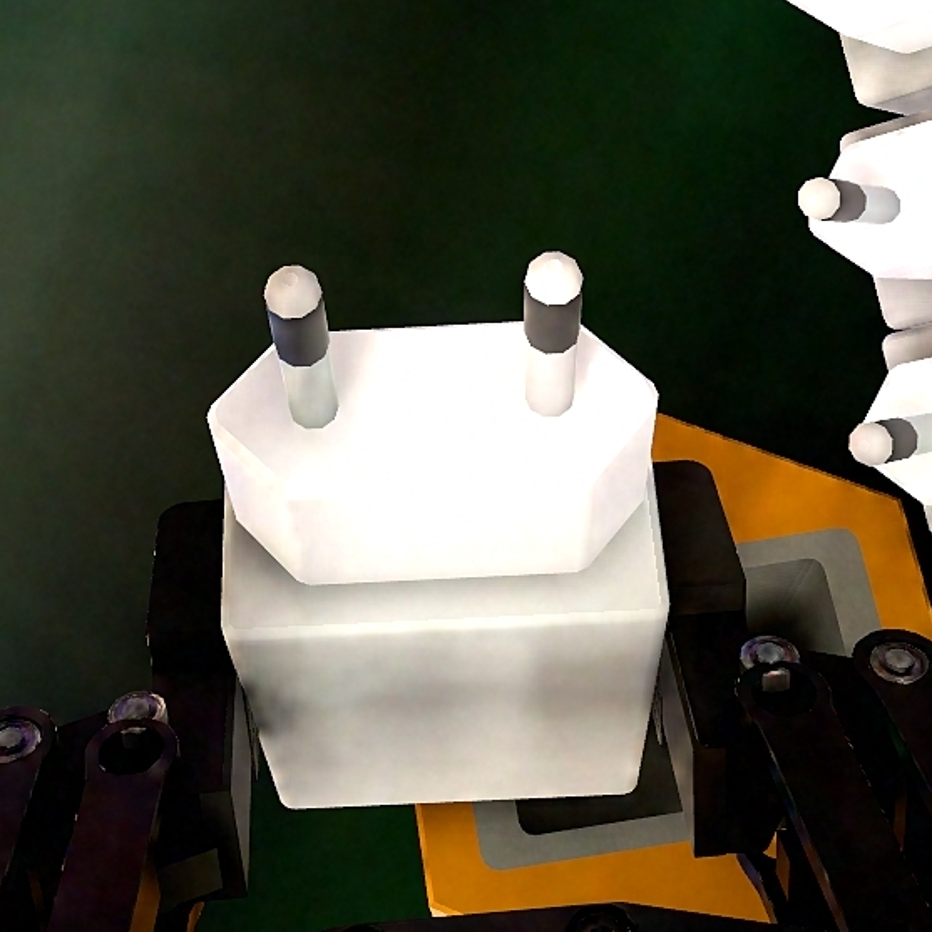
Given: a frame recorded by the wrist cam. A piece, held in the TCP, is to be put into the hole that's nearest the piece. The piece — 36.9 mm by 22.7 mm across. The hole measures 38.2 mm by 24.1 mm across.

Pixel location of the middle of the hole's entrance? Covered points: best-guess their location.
(675, 692)
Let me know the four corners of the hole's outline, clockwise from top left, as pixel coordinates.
(483, 608), (821, 556), (879, 780), (521, 837)
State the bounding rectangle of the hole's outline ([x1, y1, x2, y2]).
[483, 556, 879, 837]
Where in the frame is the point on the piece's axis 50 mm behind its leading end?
(438, 492)
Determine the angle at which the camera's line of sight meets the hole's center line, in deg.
12.0 degrees
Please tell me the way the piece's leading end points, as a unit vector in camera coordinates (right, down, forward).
[0.05, 0.60, 0.80]
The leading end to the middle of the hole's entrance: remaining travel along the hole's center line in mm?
Can't tell exactly from nearly end-on: probably 0 to 10 mm. A side view would help.
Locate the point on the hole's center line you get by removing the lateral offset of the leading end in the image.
(679, 683)
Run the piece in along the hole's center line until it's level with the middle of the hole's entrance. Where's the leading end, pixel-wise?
(454, 702)
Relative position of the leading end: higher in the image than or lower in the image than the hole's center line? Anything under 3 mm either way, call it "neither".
neither
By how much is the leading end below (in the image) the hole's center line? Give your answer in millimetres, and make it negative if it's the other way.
0.9
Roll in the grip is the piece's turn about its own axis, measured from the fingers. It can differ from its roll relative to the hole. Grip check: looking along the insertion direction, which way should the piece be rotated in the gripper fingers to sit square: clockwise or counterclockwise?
Counterclockwise
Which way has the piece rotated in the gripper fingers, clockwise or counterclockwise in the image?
Clockwise
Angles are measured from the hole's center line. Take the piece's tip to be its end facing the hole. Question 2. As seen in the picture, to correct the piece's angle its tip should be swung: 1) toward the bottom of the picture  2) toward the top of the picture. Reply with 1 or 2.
2
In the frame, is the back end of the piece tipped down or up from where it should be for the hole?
up
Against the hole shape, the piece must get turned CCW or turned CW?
CCW
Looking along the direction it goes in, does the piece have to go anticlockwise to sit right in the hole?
Yes
